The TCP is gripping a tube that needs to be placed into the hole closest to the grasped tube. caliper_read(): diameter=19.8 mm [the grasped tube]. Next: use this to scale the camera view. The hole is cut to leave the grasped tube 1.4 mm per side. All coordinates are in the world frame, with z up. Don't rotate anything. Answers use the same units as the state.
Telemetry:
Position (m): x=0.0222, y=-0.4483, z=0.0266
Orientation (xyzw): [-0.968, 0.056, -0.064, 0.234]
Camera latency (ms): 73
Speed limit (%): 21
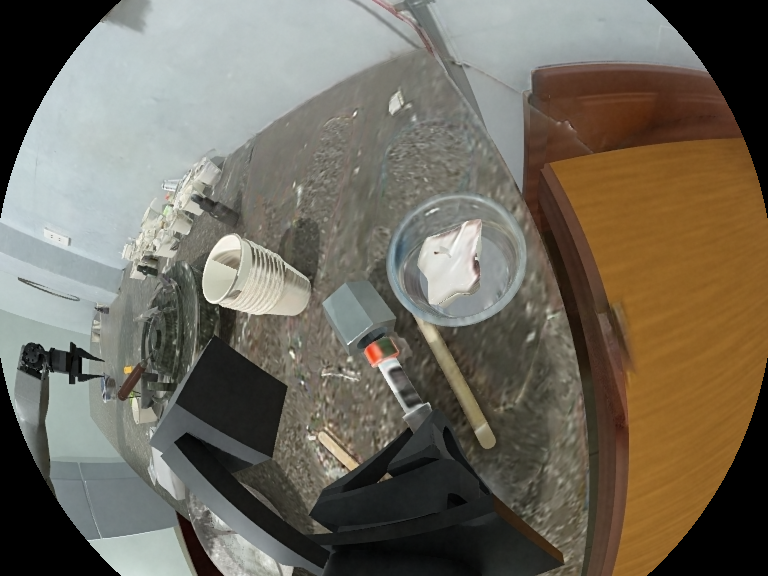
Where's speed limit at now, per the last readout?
21%
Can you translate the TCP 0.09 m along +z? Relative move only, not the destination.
x=0.0000, y=0.0000, z=0.0900
